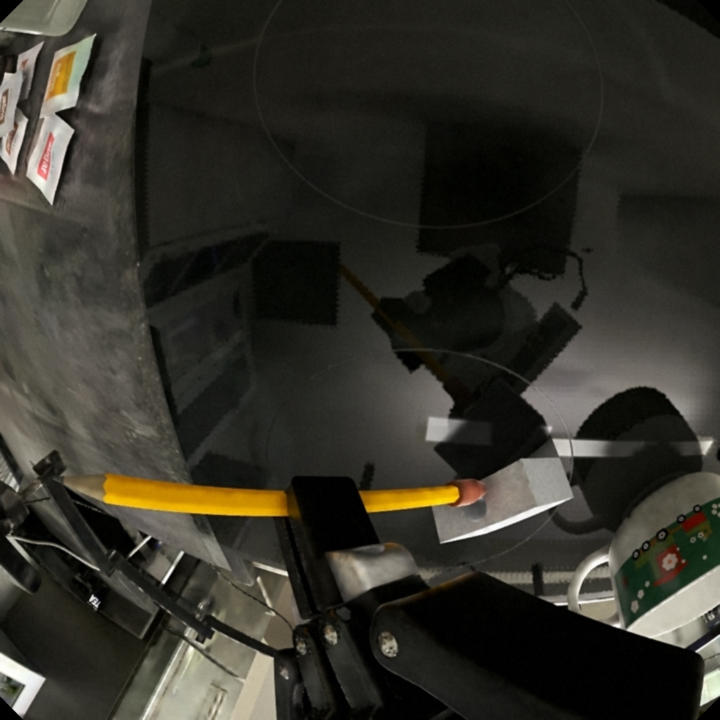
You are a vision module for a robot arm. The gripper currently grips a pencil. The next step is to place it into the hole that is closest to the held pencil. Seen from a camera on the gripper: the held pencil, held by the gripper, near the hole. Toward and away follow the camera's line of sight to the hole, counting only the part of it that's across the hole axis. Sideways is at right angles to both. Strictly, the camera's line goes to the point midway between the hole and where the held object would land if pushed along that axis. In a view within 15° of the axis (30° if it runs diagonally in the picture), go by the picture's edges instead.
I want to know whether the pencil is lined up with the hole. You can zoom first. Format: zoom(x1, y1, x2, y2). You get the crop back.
zoom(380, 440, 530, 590)
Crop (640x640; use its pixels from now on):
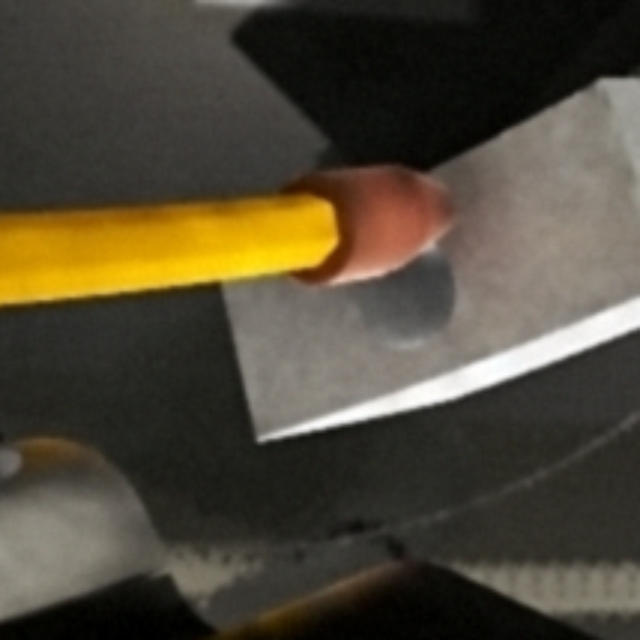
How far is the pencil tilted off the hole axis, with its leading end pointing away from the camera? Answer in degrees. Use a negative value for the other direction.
5.4
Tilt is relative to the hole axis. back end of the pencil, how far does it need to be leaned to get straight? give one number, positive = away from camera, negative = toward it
+5.4°
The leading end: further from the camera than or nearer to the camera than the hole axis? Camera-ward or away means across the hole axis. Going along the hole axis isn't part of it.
nearer
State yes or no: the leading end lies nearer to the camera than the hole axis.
yes
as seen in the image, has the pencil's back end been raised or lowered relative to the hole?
it's been lowered.
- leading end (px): (429, 213)
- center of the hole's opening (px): (405, 293)
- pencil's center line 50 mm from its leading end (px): (117, 250)
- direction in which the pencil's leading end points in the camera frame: [0.80, 0.21, 0.57]
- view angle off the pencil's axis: 33.1 deg
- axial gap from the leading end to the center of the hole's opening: 1 mm
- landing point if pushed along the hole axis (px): (437, 212)
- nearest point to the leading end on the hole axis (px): (397, 294)
